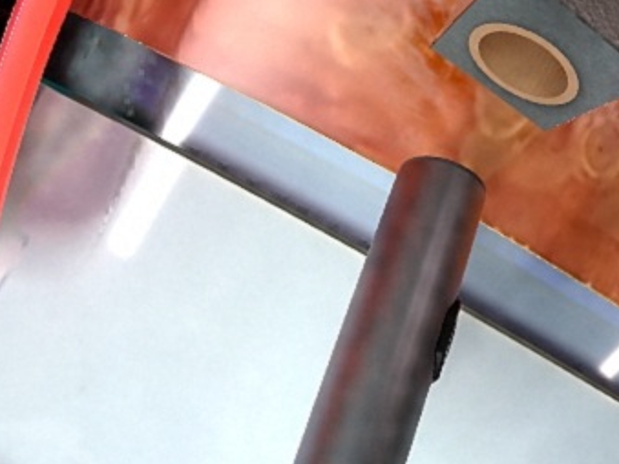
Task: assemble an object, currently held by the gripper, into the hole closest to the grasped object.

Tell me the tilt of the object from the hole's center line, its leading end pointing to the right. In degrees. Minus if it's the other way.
-10

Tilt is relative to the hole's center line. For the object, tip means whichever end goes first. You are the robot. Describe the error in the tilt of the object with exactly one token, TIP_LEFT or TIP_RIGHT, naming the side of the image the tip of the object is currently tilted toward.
TIP_LEFT

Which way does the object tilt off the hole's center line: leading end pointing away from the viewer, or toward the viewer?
away

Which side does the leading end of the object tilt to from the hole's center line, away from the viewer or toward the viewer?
away

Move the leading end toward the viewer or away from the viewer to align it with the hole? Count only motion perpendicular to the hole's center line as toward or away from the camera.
toward

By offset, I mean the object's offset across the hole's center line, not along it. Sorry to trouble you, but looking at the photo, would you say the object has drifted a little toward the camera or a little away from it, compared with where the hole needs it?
away
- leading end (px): (442, 183)
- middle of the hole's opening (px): (522, 65)
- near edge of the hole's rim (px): (536, 42)
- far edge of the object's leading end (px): (433, 203)
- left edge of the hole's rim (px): (479, 41)
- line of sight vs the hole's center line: 58°
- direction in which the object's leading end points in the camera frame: [0.31, -0.91, 0.28]
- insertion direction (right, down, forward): [0.50, -0.86, 0.08]
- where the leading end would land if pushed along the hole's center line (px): (500, 86)
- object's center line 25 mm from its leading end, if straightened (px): (398, 258)
